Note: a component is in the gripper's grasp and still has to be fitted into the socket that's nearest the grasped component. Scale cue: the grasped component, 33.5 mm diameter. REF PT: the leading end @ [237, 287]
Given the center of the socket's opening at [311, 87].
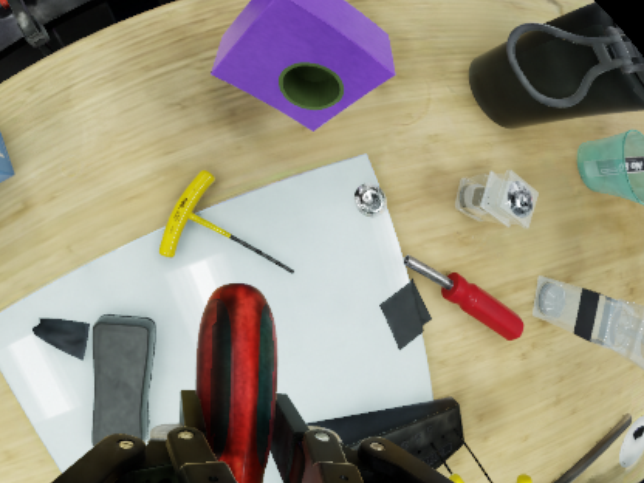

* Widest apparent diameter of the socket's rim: 58 px
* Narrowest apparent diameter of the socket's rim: 40 px
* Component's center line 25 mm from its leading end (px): [237, 342]
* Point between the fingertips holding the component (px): [232, 411]
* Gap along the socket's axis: 15.8 cm
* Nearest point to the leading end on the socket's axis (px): [286, 307]
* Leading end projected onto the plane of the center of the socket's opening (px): [275, 67]
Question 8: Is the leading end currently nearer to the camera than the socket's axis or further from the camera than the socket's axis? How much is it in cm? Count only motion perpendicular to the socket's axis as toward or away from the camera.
1.2 cm nearer
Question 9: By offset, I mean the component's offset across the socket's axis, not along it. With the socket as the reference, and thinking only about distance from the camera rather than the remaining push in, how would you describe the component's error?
Closer to the camera than the target
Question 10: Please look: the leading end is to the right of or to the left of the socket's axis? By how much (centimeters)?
2.3 cm left
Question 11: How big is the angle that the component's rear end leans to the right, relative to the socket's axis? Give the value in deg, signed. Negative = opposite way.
10
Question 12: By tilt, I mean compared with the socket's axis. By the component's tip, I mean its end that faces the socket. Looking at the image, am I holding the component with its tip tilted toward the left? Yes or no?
Yes
